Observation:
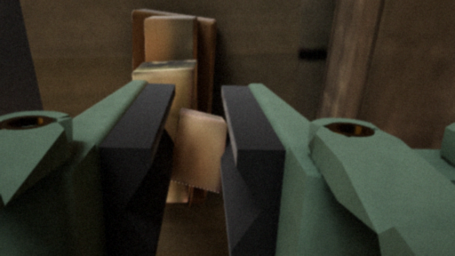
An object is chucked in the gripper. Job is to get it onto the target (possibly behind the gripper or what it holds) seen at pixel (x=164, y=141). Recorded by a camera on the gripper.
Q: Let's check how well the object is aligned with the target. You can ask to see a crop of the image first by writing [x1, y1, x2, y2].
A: [90, 26, 320, 256]
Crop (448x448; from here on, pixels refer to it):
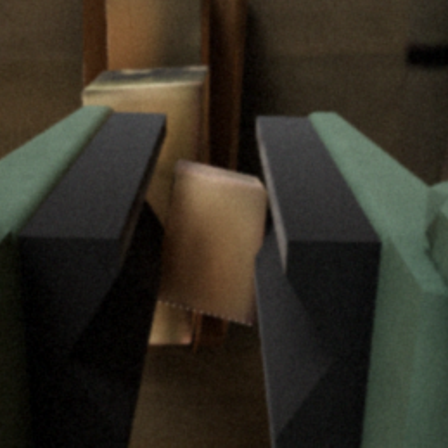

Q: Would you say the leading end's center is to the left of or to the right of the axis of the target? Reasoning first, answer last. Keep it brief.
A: Leading end at (213, 230), target at (146, 225)
Gap along the axis ≈ 4.3 mm
Pushed straight on, it lands at (215, 220)
Its miss has a component of 64.6 px to the right
Scale that way ≈ 6.18 px/mm
Offset = 64.6 / 6.18 = 10.5 mm
Answer: Right

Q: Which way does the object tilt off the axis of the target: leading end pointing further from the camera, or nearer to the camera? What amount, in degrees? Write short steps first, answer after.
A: If it were straight, the object would be seen about 24° from end-on
It's seen about 11° from end-on
Its tail end leans 24 - 11 = 13° nearer to the camera, so its leading end points further from the camera
Answer: 13° further

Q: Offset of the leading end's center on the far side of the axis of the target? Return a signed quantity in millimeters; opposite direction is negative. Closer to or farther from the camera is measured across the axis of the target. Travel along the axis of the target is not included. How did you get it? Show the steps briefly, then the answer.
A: Leading end at (213, 230), target at (146, 225)
Gap along the axis ≈ 4.3 mm
Pushed straight on, it lands at (215, 220)
Its miss has a component of 25.2 px nearer to the camera
Scale that way ≈ 5.61 px/mm
Offset = 25.2 / 5.61 = 4.5 mm
Answer: -4.5
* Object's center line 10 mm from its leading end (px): (212, 244)
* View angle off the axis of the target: 26°
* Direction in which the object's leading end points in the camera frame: [-0.07, -0.15, 0.99]
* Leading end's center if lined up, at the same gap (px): (141, 236)
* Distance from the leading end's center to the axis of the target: 11.4 mm
